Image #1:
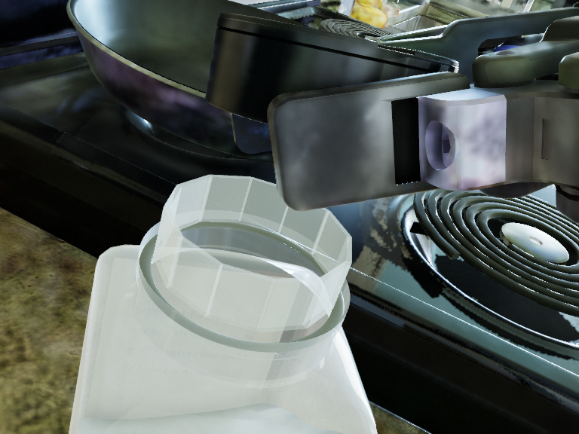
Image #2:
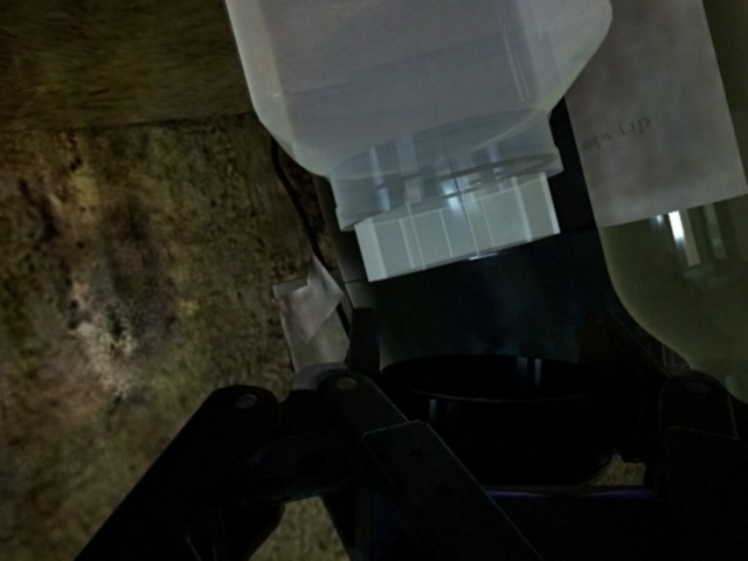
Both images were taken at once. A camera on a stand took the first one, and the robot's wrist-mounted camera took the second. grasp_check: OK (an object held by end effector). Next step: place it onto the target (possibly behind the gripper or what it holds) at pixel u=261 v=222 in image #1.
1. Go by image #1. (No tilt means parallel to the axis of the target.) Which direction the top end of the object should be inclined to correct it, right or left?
It should be inclined to the right.
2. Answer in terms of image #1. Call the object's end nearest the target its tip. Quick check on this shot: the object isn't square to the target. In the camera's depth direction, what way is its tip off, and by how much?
Toward the camera, 13°
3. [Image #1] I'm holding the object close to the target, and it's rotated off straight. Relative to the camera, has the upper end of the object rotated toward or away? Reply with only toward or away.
away
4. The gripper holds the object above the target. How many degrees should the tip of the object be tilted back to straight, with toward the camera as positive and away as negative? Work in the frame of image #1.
-13°
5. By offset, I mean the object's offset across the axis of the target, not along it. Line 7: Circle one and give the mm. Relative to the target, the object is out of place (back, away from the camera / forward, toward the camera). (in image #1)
Back, away from the camera, 3.6 mm
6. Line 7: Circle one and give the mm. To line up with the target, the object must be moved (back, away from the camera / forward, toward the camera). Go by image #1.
Forward, toward the camera, 3.6 mm
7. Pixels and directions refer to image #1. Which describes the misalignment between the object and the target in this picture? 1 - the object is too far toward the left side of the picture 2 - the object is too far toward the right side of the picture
2
